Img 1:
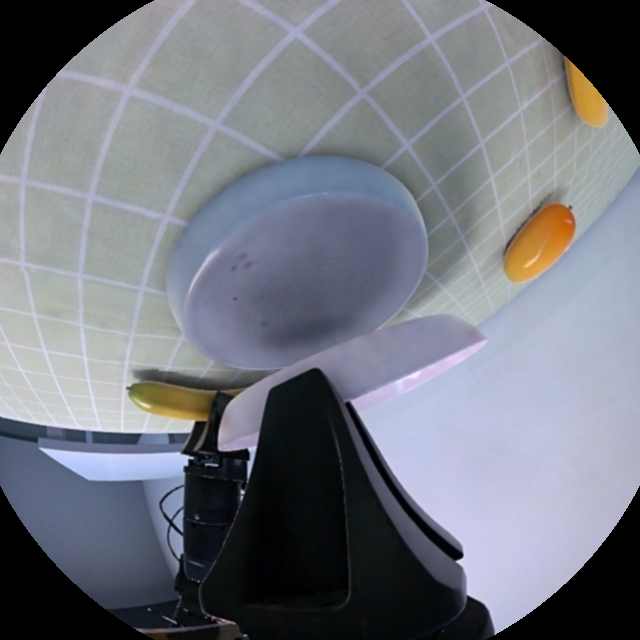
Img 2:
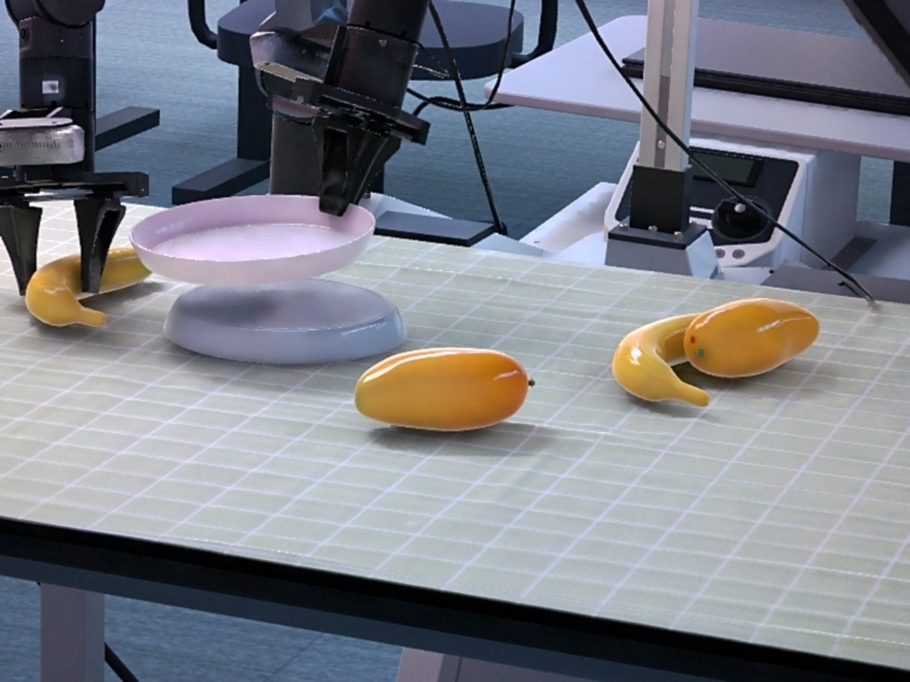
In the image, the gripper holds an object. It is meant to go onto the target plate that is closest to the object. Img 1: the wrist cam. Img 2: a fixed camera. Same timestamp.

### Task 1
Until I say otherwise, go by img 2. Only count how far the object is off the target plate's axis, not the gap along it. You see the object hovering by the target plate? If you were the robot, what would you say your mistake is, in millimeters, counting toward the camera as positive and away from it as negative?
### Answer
+17 mm
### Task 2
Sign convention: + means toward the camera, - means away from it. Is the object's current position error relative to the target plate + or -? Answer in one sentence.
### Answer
The error is +.
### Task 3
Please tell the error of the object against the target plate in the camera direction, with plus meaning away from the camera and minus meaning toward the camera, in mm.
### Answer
-17 mm
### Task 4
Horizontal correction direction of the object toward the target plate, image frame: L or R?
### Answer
R
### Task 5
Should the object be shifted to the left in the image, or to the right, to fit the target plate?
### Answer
It should be shifted to the right.
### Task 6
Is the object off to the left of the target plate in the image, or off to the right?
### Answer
It's off to the left.
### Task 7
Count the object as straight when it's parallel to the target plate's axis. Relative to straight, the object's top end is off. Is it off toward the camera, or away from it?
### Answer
toward
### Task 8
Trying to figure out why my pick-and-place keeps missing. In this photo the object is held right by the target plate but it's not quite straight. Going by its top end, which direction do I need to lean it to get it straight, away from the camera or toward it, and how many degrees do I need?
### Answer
Away from the camera, 2°
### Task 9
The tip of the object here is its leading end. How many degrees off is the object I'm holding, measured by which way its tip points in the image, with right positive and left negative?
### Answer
4°
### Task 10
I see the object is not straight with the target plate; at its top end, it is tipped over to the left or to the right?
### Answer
It is tipped to the left.
